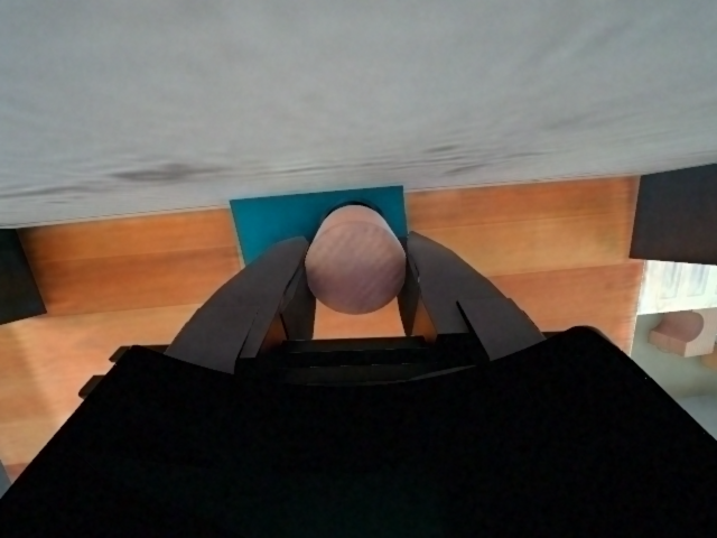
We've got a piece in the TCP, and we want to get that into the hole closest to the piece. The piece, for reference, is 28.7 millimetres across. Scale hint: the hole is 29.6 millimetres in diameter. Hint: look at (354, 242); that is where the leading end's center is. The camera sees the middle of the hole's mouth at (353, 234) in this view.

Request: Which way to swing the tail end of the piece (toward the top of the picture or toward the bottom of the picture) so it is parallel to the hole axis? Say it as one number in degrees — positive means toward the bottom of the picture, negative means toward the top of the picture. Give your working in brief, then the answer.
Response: Leading end at (354, 242)
20 mm back along its center line: (355, 260)
If it were straight, that would be at (356, 247)
The difference has a component of 13.2 px toward the bottom of the picture
At about 3.2 px/mm, that's 13.2 / 3.2 = 4.1 mm
Its tail end leans asin(4.1 / 20) = 12° that way, so its leading end points toward the top of the picture
=> -12
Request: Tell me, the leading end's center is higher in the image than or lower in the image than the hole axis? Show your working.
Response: Leading end at (354, 242), hole at (353, 234)
Gap along the axis ≈ 5.6 mm
Pushed straight in, it lands at (354, 241)
Its miss has a component of 7.1 px toward the bottom of the picture
Scale that way ≈ 2.43 px/mm
Offset = 7.1 / 2.43 = 2.9 mm
=> Lower
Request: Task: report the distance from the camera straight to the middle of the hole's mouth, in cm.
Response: 9.8 cm
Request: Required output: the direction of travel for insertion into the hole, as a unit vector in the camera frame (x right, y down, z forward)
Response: [-0.05, -0.19, 0.98]
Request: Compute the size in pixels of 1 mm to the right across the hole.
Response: 2.4
